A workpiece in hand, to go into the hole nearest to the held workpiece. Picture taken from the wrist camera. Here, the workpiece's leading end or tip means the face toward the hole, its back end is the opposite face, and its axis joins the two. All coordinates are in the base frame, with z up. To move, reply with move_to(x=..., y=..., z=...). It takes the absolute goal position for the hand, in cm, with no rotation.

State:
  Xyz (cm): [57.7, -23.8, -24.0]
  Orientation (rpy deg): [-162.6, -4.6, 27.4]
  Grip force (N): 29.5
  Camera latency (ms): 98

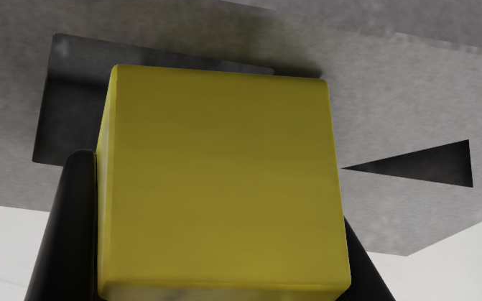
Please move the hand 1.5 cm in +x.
move_to(x=59.2, y=-23.8, z=-24.0)

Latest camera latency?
98 ms
